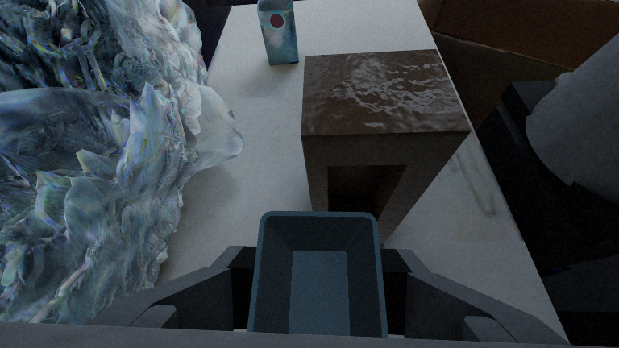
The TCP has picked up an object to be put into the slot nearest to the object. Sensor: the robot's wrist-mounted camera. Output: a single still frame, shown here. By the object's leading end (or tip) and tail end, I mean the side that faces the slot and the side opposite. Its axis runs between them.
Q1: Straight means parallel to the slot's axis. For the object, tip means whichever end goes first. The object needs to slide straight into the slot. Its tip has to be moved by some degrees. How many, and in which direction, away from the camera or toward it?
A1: 6 degrees, away from the camera.
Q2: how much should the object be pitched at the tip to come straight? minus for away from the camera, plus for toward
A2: -6°
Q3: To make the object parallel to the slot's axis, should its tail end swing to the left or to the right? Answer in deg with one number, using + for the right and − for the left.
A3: 1
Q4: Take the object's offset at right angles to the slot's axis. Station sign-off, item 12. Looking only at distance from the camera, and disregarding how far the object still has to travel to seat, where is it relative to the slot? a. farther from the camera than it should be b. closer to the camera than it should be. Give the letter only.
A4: b
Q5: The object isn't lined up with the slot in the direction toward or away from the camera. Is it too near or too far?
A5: Too near
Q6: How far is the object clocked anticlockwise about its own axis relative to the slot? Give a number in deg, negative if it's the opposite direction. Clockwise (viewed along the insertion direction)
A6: -1
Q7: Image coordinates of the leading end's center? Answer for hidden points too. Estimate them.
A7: [319, 236]
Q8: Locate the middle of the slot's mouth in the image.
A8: [357, 201]
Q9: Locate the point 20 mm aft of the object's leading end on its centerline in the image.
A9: [318, 293]
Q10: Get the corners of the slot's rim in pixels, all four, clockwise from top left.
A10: [327, 166], [407, 164], [376, 223], [327, 223]
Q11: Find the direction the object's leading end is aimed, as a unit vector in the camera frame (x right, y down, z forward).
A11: [0.03, -0.90, 0.43]
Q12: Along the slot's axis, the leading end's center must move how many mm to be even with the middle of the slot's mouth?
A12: 25 mm
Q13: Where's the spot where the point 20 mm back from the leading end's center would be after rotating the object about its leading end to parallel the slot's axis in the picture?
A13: [319, 293]
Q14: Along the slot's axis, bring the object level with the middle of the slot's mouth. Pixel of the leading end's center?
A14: [319, 180]
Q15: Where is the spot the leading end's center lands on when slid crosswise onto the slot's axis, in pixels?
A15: [362, 250]
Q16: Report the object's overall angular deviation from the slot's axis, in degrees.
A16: 6
